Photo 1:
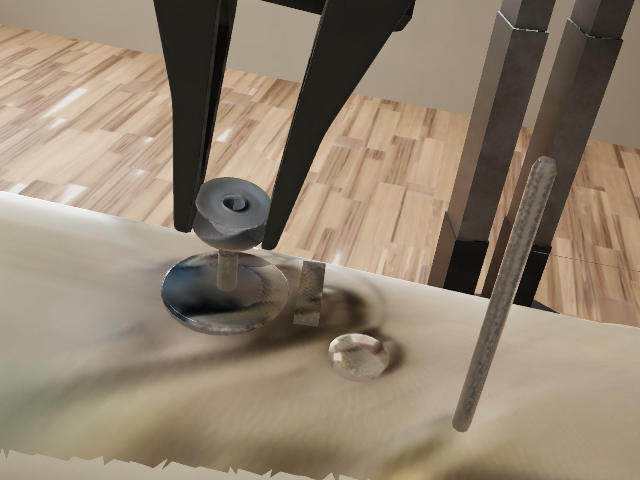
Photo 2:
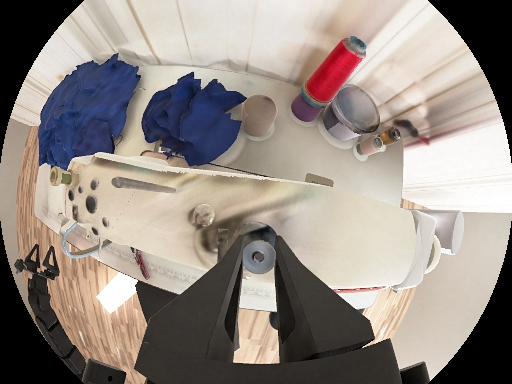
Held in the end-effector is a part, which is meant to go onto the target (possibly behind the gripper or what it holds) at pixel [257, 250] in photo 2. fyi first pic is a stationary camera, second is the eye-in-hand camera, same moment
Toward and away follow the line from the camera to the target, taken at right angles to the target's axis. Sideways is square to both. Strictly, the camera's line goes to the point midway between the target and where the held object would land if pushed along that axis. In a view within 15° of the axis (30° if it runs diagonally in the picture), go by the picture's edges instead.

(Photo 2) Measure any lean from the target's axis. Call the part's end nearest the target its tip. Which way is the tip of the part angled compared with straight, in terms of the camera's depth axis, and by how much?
Away from the camera, 10.8°
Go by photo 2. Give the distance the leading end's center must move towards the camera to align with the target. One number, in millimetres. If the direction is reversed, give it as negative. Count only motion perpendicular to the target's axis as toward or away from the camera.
0.8
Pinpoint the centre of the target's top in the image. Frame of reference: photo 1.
(228, 252)
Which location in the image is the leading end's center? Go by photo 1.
(229, 224)
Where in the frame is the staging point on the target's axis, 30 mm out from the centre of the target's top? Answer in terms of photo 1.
(233, 157)
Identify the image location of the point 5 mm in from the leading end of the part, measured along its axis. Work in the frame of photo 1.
(232, 211)
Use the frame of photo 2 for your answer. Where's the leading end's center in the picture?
(259, 255)
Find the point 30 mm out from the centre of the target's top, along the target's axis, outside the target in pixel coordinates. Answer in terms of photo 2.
(264, 266)
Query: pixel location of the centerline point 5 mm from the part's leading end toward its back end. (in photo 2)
(259, 256)
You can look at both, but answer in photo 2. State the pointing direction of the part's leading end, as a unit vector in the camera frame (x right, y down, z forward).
[0.00, 0.20, 0.98]
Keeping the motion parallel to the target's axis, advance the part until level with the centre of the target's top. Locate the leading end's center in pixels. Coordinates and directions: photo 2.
(257, 251)
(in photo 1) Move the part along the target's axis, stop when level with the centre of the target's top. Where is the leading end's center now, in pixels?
(228, 250)
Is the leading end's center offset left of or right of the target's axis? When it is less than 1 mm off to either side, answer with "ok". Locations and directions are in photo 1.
ok
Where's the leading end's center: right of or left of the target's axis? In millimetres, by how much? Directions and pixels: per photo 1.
0.0 mm
